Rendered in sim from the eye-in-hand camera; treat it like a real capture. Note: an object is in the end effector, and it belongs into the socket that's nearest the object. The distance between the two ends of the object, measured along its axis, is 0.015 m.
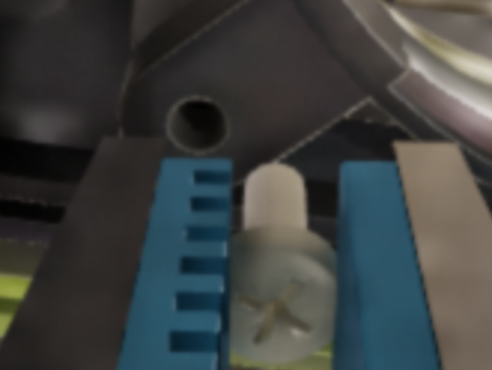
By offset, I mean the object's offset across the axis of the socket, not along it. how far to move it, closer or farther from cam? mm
farther, 2.7 mm
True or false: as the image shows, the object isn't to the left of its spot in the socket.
True
